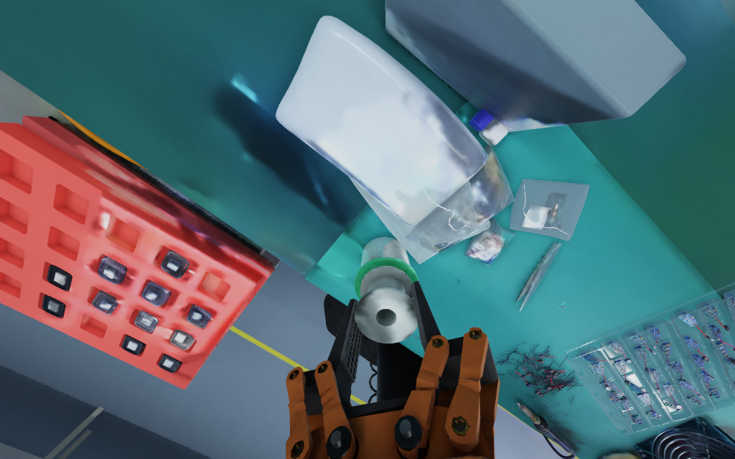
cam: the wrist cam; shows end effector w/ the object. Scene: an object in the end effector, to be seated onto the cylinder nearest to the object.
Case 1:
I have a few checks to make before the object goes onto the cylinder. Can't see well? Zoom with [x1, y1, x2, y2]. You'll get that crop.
[310, 210, 450, 350]
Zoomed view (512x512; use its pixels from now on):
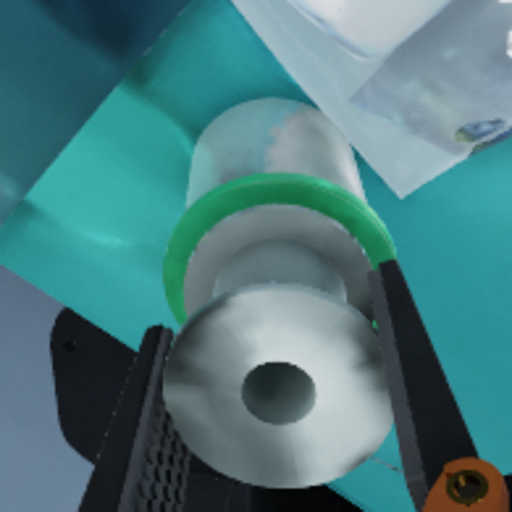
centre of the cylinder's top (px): (280, 283)
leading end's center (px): (279, 290)
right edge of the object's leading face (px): (376, 291)
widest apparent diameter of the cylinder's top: 238 px
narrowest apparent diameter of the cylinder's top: 195 px
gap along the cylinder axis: 10.0 mm
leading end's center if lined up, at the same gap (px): (280, 307)
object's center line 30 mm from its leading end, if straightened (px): (281, 375)
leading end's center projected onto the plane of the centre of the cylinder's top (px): (278, 267)
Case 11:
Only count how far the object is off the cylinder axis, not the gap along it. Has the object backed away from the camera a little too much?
No
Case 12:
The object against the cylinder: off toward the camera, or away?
toward the camera
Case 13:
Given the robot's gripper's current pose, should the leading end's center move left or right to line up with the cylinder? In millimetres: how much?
right, 0.3 mm
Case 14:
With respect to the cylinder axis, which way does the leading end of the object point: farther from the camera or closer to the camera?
farther
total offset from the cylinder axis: 5.3 mm
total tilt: 6°
